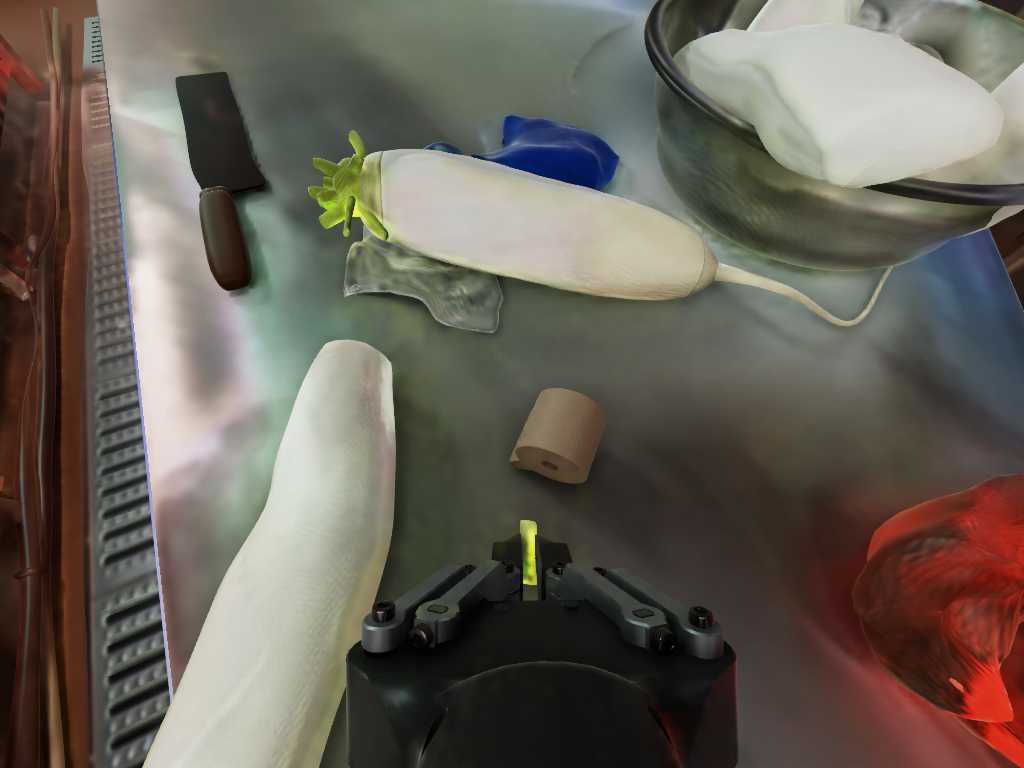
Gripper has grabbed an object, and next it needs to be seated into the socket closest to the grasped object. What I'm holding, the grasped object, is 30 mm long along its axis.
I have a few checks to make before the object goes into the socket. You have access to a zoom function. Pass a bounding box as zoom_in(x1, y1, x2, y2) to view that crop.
zoom_in(420, 410, 630, 620)
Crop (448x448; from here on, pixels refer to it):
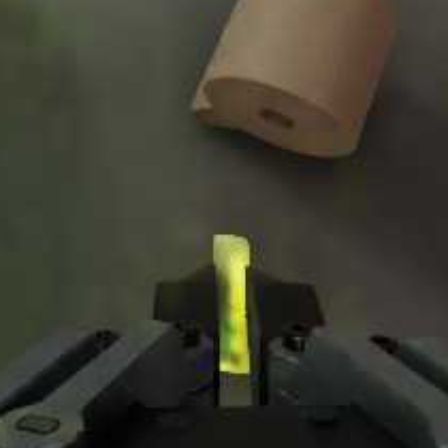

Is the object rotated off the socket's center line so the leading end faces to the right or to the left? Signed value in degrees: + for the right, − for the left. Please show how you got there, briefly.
Leading end at [230, 234]
20 mm back along its center line: [230, 325]
If it were straight, that would be at [197, 317]
The difference has a component of 33.9 px to the right
At about 4.47 px/mm, that's 33.9 / 4.47 = 7.6 mm
Its tail end leans asin(7.6 / 20) = 22° that way, so its leading end points to the left
=> -22

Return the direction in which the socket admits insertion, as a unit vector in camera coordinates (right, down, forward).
[0.39, -0.80, 0.46]

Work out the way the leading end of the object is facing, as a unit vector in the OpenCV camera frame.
[0.01, -0.87, 0.49]

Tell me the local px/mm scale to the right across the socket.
4.0

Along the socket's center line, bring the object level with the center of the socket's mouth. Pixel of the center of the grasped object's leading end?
[277, 114]
